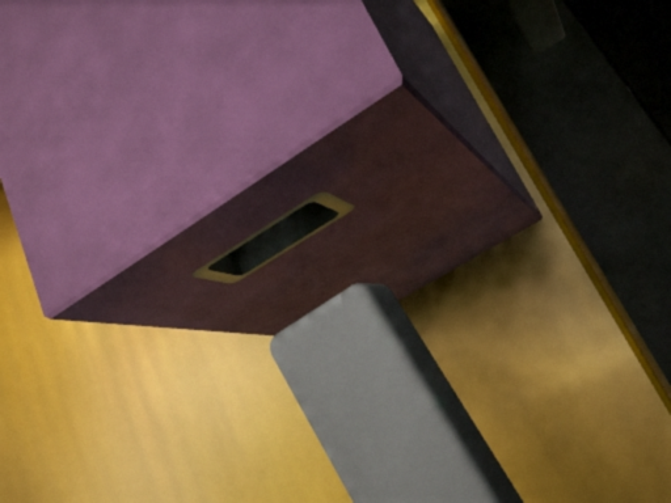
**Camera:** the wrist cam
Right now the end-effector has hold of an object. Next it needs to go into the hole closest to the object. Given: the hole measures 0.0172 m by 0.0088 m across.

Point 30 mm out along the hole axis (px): [369, 458]
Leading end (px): [321, 308]
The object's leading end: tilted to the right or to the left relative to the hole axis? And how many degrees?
6° left
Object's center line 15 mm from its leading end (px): [380, 410]
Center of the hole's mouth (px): [274, 240]
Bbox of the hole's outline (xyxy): [204, 200, 341, 276]
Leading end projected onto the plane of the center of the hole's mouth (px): [290, 238]
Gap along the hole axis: 10.4 mm
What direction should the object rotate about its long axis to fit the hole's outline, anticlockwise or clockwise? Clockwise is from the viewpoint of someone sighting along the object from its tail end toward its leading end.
Clockwise
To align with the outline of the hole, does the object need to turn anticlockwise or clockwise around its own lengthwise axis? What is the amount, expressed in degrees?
5° clockwise
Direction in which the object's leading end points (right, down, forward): [-0.49, -0.81, 0.31]
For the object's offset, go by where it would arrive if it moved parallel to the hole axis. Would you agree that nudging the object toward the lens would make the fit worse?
No
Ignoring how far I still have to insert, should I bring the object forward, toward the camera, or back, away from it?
I should bring it forward.
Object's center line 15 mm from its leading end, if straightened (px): [369, 416]
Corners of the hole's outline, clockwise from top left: [204, 269], [311, 200], [341, 213], [240, 276]
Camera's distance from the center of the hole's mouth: 10.0 cm
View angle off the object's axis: 75°
